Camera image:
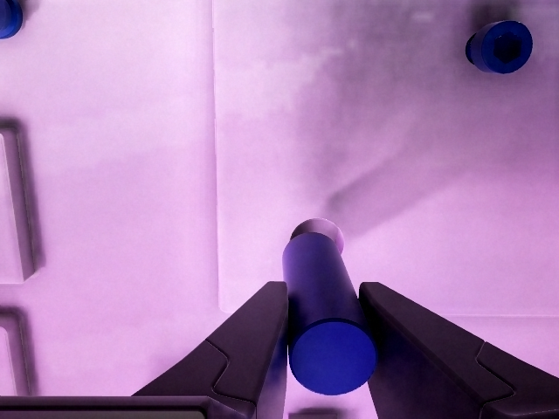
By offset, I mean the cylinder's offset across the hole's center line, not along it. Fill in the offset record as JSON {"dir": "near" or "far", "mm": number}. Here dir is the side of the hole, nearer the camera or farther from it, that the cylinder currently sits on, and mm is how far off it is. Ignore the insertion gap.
{"dir": "near", "mm": 2.5}
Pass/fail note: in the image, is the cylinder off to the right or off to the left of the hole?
Off to the left
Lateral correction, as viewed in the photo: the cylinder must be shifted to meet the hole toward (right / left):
Right
